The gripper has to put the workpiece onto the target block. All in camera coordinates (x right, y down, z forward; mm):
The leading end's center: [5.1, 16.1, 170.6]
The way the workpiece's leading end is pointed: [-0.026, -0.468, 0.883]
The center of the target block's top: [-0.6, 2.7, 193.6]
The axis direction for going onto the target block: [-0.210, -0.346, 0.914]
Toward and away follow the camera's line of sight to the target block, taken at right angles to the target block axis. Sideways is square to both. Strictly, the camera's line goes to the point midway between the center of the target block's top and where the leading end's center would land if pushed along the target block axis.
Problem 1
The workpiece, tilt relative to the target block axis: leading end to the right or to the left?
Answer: right

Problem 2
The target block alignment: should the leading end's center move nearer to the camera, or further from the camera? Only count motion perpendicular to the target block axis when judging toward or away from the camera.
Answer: nearer

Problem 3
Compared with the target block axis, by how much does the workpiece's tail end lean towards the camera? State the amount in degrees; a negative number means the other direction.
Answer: -2
